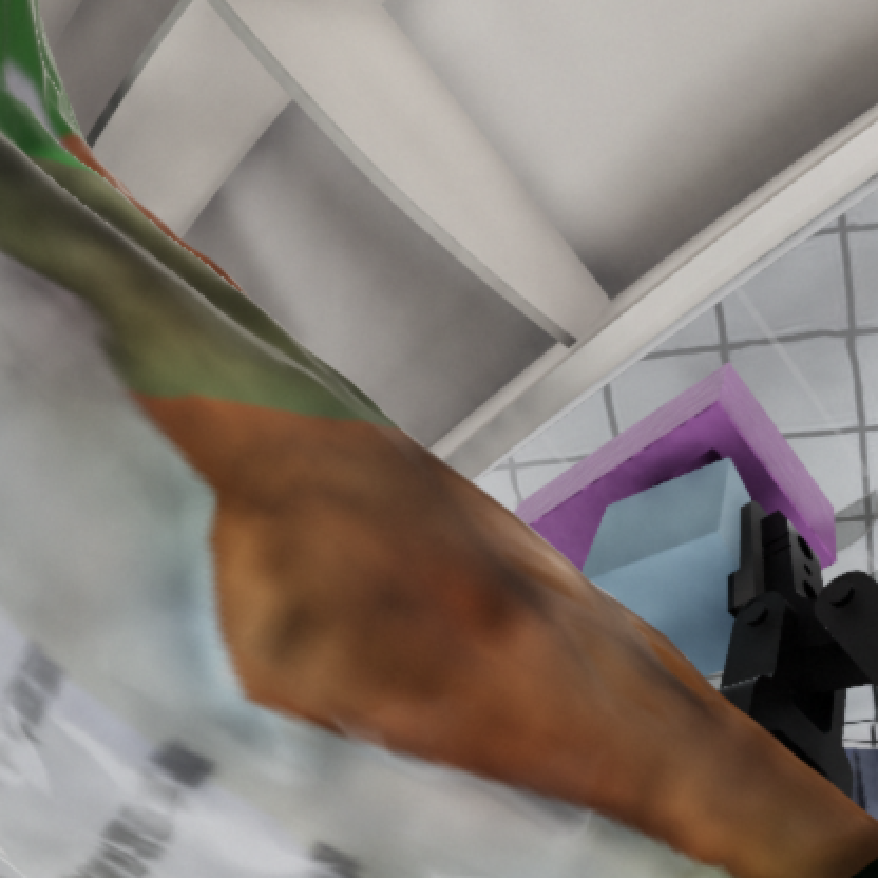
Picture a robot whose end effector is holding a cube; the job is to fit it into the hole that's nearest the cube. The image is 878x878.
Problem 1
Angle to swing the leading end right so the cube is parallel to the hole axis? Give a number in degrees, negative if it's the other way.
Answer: 1
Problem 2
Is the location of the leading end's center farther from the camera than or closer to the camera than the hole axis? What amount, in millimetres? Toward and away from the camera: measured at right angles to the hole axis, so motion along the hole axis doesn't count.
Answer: closer, 4.1 mm
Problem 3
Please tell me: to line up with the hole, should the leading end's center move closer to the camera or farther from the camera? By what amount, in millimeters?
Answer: farther, 4.1 mm
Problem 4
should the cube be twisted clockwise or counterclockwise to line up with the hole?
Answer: counterclockwise
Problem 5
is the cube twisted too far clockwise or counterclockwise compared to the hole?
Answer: clockwise
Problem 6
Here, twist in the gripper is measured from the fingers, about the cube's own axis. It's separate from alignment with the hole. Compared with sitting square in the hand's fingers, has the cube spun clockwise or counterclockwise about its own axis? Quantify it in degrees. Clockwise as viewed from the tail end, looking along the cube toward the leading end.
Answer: clockwise, 9 degrees
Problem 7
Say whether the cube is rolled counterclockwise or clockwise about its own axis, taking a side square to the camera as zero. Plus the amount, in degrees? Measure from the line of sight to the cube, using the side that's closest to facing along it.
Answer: counterclockwise, 36 degrees
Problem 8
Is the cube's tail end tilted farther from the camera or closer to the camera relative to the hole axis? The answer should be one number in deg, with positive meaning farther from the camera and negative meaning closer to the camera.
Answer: 1
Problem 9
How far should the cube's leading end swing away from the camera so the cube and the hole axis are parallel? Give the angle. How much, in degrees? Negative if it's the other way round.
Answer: 1
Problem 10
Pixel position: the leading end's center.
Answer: (697, 536)
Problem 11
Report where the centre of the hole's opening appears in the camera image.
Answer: (698, 533)
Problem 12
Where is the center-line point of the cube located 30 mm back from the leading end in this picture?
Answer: (684, 605)
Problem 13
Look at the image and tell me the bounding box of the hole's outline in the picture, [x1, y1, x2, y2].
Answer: [605, 447, 793, 610]
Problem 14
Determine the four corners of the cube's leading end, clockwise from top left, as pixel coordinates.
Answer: (606, 505), (729, 455), (786, 566), (669, 607)
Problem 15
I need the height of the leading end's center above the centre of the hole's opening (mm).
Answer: 8.3 mm
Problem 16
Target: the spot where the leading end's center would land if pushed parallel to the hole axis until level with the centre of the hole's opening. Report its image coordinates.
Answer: (701, 520)
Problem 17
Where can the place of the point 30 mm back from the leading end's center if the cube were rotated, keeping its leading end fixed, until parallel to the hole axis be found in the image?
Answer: (681, 602)
